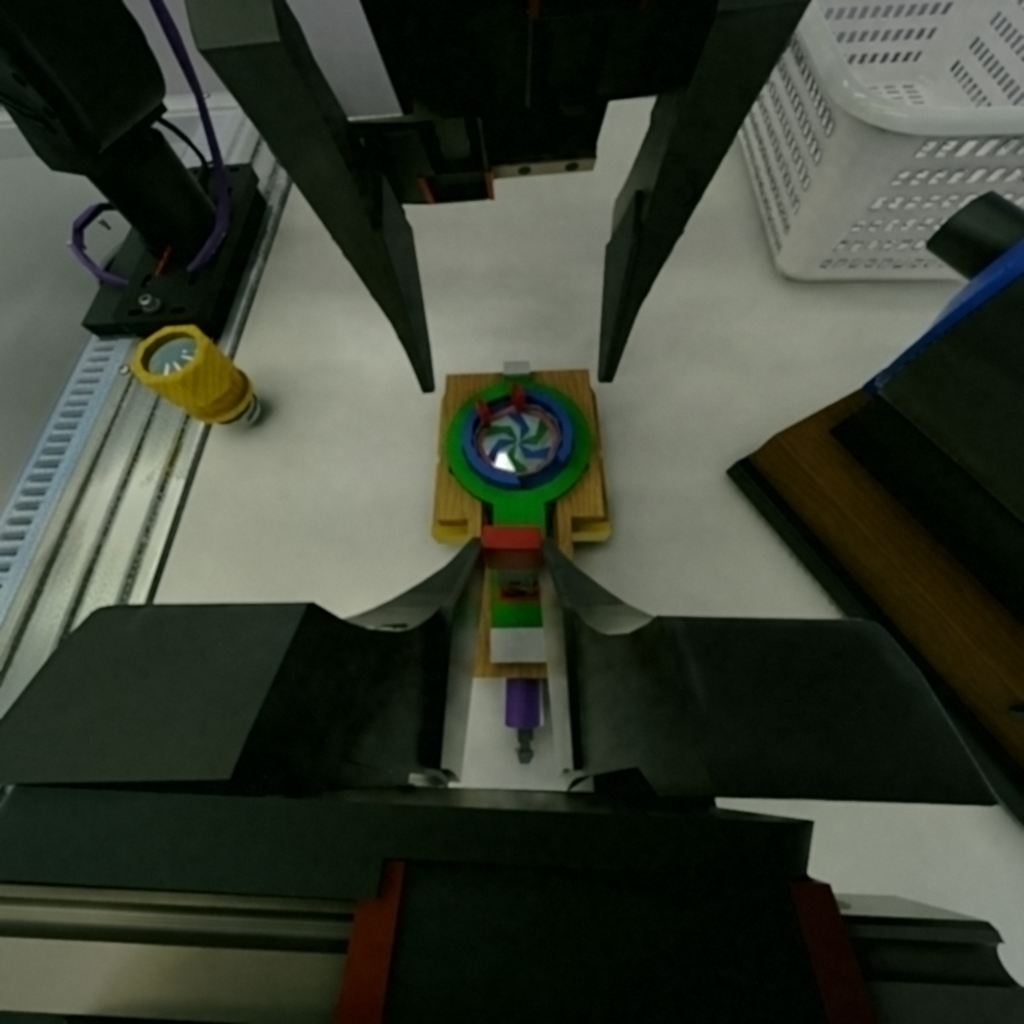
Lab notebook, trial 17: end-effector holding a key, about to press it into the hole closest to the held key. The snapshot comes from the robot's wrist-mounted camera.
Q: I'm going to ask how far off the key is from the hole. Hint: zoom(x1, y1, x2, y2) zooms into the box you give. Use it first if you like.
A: zoom(470, 530, 570, 630)
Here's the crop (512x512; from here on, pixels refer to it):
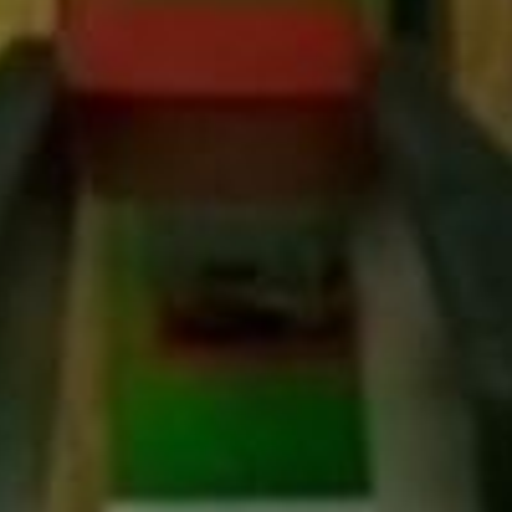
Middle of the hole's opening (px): (257, 308)
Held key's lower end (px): (229, 282)
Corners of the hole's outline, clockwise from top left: (167, 275), (347, 272), (349, 341), (167, 344)
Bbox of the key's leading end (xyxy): [153, 264, 305, 300]
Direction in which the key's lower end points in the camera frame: [0.03, 0.51, 0.86]
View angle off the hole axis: 9°
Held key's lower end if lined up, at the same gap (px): (256, 300)
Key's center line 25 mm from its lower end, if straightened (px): (218, 231)
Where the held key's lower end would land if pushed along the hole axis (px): (231, 290)
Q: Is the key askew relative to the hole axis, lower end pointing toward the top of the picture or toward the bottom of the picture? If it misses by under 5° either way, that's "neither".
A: Down
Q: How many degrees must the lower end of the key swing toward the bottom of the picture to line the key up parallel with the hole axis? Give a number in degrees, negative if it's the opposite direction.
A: -10
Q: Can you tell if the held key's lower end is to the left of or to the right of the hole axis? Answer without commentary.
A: Left
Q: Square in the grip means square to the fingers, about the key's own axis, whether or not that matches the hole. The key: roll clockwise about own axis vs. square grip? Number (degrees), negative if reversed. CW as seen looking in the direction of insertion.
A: 0
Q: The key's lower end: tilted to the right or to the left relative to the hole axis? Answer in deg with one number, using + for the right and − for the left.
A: -1
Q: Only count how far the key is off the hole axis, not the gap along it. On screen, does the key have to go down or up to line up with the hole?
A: Down
